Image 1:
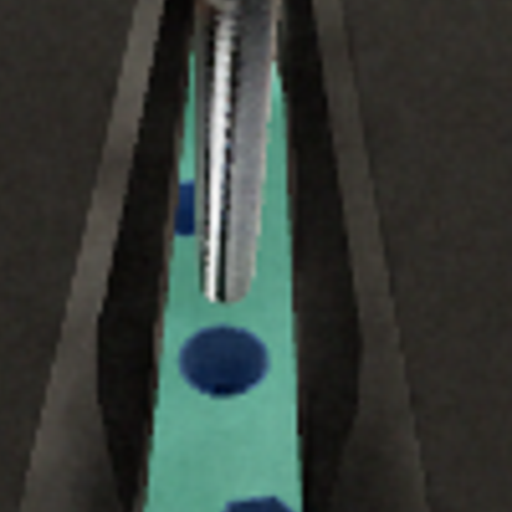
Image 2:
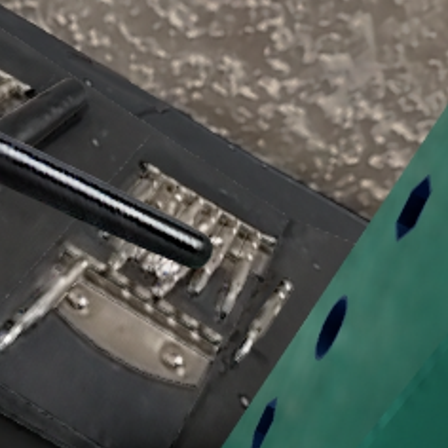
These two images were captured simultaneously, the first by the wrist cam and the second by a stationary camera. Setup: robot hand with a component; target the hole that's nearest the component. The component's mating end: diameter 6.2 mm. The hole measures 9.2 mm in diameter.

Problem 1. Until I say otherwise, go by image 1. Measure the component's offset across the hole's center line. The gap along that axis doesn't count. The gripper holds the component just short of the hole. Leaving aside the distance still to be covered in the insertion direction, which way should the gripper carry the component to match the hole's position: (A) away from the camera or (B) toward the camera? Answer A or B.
A

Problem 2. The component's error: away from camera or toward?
Toward the camera.

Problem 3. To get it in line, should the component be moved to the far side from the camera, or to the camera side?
To the far side from the camera, 2.5 mm.
